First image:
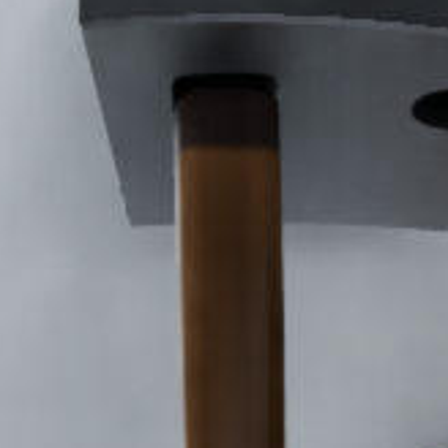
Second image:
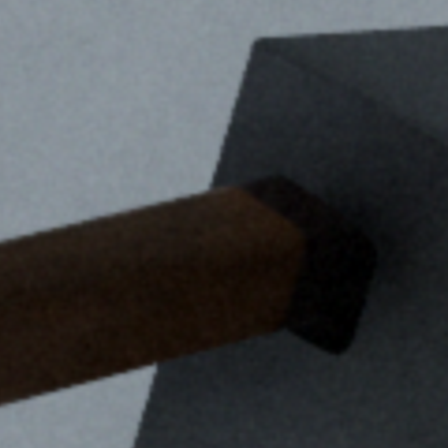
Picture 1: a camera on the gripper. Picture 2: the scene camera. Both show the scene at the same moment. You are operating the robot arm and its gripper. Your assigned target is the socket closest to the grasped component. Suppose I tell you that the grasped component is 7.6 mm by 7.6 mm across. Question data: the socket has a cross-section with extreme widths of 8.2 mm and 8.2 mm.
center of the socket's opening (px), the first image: (224, 97)
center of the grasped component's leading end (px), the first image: (224, 102)
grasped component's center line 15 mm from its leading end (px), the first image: (228, 277)
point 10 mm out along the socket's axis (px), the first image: (228, 202)
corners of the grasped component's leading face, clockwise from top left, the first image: (178, 84), (282, 87), (265, 120), (172, 118)
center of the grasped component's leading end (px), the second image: (307, 244)
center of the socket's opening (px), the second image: (315, 276)
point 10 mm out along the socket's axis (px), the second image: (215, 288)
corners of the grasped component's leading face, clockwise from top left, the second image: (279, 163), (367, 220), (334, 326), (248, 268)
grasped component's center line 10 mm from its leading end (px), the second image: (200, 272)
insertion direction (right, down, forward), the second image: [0.61, -0.08, 0.79]
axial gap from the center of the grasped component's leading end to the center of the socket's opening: 1.8 mm
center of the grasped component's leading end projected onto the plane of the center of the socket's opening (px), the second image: (325, 242)
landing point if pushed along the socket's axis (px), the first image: (223, 84)
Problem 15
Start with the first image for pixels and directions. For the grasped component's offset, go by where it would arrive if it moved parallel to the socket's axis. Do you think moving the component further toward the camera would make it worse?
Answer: Yes
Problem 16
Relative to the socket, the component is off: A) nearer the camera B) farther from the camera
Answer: A
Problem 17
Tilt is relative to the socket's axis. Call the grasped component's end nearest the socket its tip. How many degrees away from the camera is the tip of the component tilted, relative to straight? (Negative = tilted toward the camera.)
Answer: -6°
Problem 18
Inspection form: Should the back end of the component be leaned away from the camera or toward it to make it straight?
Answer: The back end should be leaned 6° toward the camera.
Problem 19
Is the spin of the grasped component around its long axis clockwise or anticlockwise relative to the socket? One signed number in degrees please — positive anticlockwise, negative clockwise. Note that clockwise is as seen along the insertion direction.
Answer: -5
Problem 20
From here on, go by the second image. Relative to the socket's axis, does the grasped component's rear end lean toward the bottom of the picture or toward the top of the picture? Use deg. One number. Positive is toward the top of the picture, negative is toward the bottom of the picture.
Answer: -5
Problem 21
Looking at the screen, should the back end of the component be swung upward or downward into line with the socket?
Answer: upward
